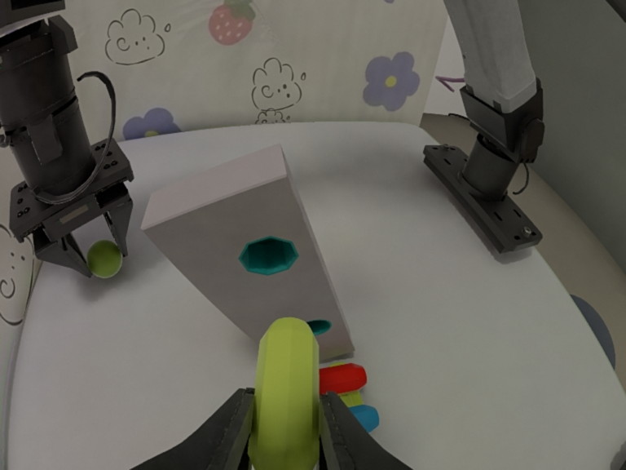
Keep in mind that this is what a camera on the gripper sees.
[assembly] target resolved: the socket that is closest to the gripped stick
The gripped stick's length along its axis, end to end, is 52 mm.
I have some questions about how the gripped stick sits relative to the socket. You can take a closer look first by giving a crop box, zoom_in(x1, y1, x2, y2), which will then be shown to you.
zoom_in(80, 100, 450, 470)
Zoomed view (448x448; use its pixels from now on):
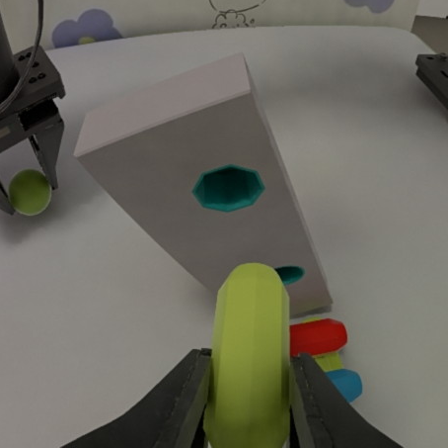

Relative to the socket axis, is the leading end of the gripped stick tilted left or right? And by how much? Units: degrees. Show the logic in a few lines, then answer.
Leading end at (254, 274)
30 mm back along its center line: (249, 372)
If it were straight, that would be at (273, 374)
The difference has a component of 23.1 px left
At about 3.98 px/mm, that's 23.1 / 3.98 = 5.8 mm
Its tail end leans asin(5.8 / 30) = 11° that way, so its leading end points right
Answer: 11° right

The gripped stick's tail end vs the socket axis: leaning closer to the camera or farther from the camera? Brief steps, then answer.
If it were straight, the gripped stick would be seen about 64° from end-on
It's seen about 57° from end-on
Its tail end leans 64 - 57 = 7° closer to the camera, so its leading end points farther from the camera
Answer: Closer

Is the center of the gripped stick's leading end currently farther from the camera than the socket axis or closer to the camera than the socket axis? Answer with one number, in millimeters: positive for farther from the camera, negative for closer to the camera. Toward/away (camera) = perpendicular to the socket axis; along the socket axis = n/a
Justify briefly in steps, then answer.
Leading end at (254, 274), socket at (228, 190)
Gap along the axis ≈ 24.2 mm
Pushed straight in, it lands at (244, 208)
Its miss has a component of 20.7 px farther from the camera
Scale that way ≈ 1.95 px/mm
Offset = 20.7 / 1.95 = 10.6 mm
Answer: 10.6

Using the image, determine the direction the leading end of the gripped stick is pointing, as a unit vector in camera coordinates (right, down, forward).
[0.01, -0.64, 0.77]

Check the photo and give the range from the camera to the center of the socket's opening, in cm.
11.2 cm
